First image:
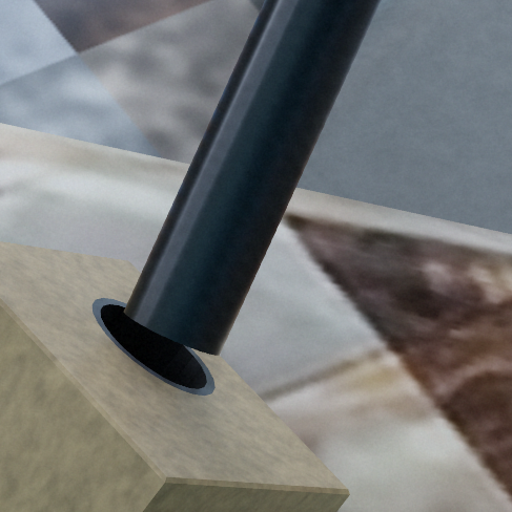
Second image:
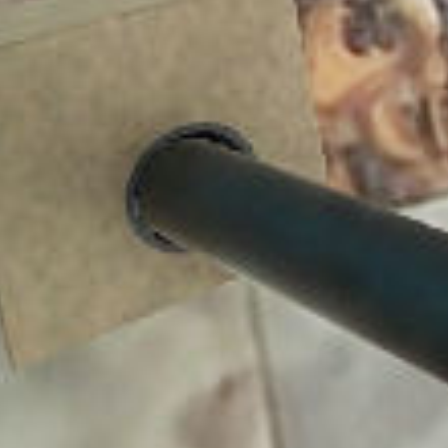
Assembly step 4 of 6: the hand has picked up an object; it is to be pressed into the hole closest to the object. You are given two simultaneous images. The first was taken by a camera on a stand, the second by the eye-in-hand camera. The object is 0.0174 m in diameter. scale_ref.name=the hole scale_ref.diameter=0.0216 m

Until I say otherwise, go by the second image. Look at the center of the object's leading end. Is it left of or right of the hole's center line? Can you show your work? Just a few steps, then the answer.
Leading end at (182, 185), hole at (195, 188)
Gap along the axis ≈ 5.2 mm
Pushed straight in, it lands at (176, 177)
Its miss has a component of 19.3 px left
Scale that way ≈ 5.52 px/mm
Offset = 19.3 / 5.52 = 3.5 mm
Answer: left
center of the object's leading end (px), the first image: (171, 332)
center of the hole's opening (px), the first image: (153, 346)
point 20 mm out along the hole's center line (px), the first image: (222, 254)
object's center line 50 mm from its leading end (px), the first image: (296, 59)
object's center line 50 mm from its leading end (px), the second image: (352, 261)
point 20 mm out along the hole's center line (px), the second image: (223, 221)
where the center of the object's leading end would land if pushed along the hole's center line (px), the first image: (153, 356)
